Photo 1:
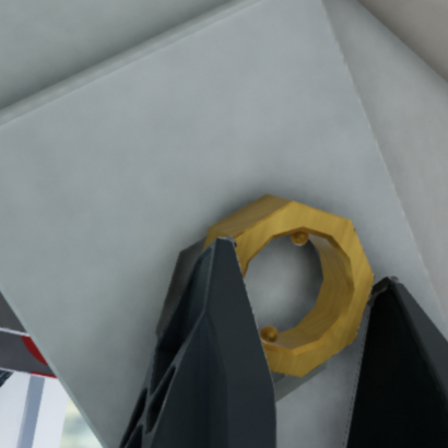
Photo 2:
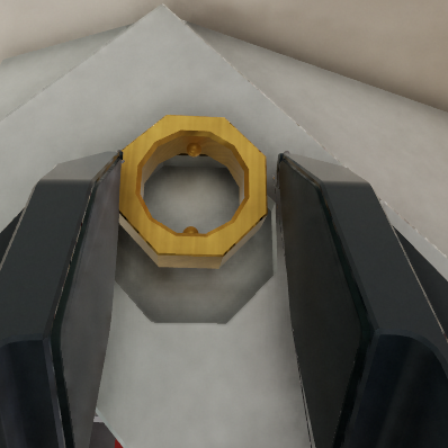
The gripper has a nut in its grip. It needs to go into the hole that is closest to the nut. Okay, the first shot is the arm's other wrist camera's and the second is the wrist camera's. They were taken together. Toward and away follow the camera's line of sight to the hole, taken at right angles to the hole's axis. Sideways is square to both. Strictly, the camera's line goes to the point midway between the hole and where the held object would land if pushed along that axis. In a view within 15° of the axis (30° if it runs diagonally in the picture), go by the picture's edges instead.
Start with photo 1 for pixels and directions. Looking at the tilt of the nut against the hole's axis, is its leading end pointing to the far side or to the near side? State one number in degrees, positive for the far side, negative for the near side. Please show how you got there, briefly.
If it were straight, the nut would be seen about 27° from end-on
It's seen about 29° from end-on
Its rear end leans 29 - 27 = 2° to the far side, so its leading end points to the near side
Answer: -2

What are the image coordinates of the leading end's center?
(271, 279)

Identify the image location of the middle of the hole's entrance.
(257, 314)

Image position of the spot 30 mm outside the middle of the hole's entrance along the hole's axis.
(340, 364)

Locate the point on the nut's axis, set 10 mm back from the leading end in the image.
(298, 292)

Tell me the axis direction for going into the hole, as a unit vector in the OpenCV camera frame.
[-0.49, -0.22, 0.84]

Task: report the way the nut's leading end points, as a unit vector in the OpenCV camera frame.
[-0.52, -0.22, 0.82]

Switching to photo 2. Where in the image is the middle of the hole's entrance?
(192, 233)

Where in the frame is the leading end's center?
(191, 199)

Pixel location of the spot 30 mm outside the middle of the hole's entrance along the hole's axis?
(191, 179)

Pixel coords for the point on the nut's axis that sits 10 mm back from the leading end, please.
(193, 181)

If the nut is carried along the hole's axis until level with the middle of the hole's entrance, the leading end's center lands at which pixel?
(191, 201)

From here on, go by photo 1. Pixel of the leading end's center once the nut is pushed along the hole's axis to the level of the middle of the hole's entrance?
(267, 277)
